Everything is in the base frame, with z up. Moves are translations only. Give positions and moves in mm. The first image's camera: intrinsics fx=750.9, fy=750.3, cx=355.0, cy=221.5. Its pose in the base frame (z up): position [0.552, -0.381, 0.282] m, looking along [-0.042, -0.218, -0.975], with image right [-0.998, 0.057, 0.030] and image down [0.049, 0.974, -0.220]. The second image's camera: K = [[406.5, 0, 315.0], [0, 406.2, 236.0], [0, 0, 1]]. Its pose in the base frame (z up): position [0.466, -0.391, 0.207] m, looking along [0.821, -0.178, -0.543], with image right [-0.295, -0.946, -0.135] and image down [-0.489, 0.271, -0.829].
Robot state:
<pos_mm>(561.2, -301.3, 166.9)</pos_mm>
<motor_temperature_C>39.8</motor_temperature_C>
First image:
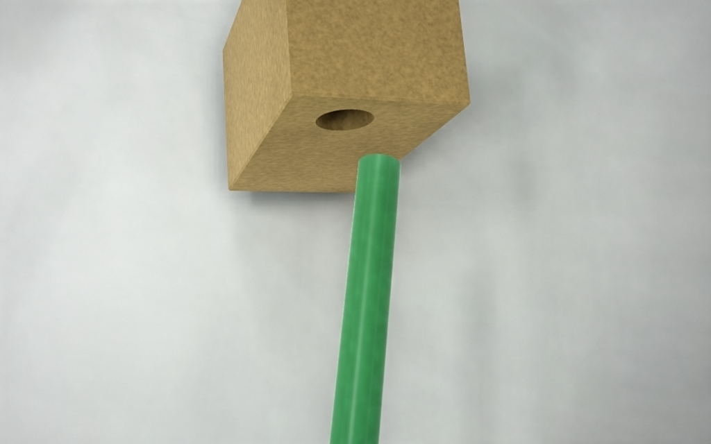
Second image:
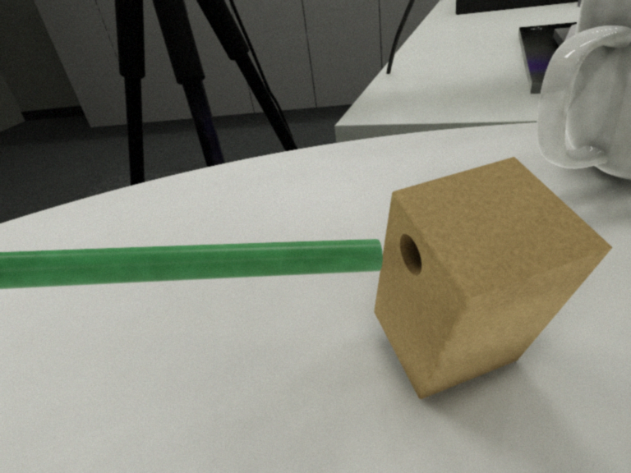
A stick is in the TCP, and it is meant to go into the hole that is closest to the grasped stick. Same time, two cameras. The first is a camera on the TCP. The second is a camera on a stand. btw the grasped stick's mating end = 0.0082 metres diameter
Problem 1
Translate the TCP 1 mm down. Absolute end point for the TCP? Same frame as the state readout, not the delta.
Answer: (561.2, -301.3, 165.9)

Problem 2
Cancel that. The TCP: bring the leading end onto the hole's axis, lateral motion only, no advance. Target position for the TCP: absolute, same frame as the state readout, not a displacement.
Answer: (566.8, -301.2, 159.1)
